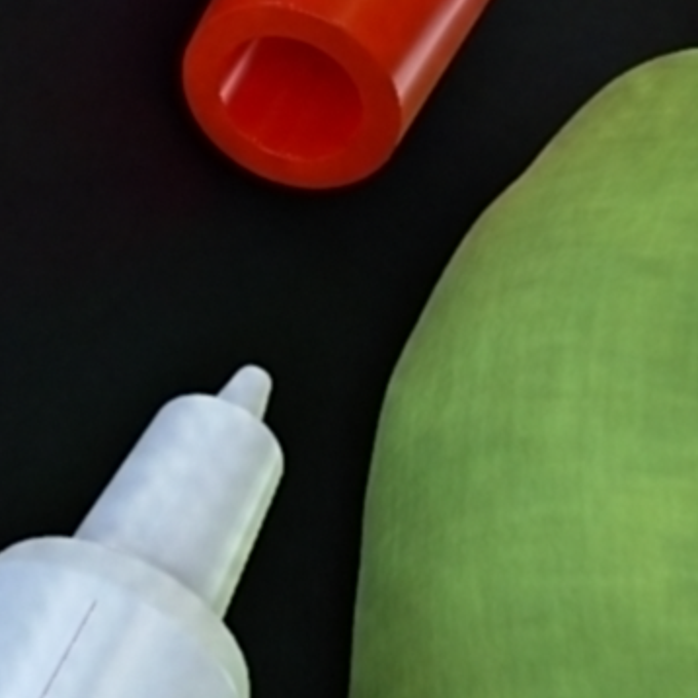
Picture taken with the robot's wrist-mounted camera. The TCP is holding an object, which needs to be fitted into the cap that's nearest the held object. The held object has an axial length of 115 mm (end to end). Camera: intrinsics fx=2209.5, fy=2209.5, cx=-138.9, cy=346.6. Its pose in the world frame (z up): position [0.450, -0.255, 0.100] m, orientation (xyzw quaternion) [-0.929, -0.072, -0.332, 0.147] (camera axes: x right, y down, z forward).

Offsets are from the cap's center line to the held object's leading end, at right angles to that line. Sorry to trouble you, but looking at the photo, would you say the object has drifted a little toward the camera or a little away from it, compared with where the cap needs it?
toward
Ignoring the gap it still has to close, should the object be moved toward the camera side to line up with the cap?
No
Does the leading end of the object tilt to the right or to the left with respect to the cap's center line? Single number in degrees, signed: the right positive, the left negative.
1
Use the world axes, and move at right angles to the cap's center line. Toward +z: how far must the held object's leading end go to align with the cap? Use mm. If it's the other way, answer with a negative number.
-6.4
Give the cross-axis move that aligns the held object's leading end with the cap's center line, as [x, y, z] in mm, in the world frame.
[-3.3, 2.2, -6.4]
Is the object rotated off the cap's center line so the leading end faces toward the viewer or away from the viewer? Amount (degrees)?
1° away
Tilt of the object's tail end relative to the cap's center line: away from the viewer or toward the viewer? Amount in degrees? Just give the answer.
1° toward
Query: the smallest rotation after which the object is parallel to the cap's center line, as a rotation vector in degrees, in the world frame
[0, 0, 1]
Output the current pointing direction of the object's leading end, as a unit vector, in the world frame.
[0.57, 0.82, -0.01]
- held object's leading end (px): x=256, y=376
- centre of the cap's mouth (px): x=288, y=99
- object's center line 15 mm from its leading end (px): x=163, y=547
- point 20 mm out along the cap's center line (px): x=183, y=283
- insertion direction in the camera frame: [0.46, -0.66, 0.59]
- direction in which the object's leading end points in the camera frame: [0.46, -0.65, 0.61]
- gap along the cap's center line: 26.7 mm
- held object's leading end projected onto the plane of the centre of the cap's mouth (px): x=393, y=114
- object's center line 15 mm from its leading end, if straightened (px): x=164, y=551
